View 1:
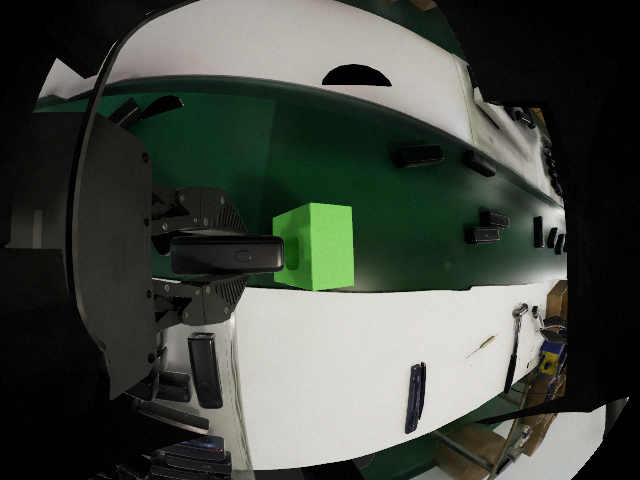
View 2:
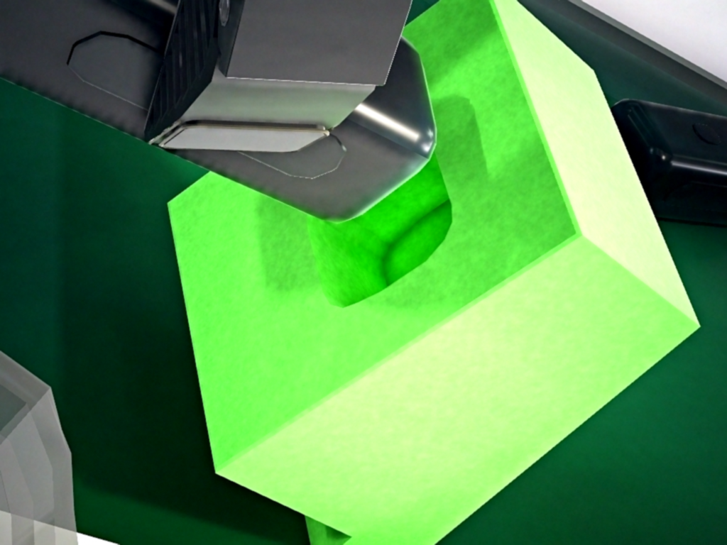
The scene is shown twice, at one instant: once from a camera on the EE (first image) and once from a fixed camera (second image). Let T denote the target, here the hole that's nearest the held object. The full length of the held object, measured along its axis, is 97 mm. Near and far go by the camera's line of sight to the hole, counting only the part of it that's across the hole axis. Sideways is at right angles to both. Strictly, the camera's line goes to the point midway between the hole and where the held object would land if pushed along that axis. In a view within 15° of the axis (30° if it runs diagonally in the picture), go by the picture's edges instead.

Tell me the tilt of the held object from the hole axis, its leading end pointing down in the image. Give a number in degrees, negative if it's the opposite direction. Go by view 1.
0
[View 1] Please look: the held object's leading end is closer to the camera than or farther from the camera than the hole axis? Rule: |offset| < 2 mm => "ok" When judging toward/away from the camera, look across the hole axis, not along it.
Closer
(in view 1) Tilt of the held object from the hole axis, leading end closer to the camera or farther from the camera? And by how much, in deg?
Closer, 9 deg
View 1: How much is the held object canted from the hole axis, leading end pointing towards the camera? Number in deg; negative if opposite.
+9
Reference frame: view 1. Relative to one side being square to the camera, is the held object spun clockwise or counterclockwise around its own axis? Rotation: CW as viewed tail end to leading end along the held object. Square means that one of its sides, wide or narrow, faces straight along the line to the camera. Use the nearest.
Clockwise
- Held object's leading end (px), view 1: [281, 252]
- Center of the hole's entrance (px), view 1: [291, 252]
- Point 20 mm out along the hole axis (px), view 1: [272, 253]
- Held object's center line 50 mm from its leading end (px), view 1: [226, 254]
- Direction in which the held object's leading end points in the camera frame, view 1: [0.92, -0.01, 0.39]
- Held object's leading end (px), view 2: [384, 139]
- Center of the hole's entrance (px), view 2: [376, 216]
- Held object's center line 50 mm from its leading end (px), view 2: [182, 39]
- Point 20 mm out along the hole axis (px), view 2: [314, 174]
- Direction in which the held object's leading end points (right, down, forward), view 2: [0.72, 0.31, 0.62]
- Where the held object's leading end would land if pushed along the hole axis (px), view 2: [434, 176]
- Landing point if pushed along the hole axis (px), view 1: [298, 252]
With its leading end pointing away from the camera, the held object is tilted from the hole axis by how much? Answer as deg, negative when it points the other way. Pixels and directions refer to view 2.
-4
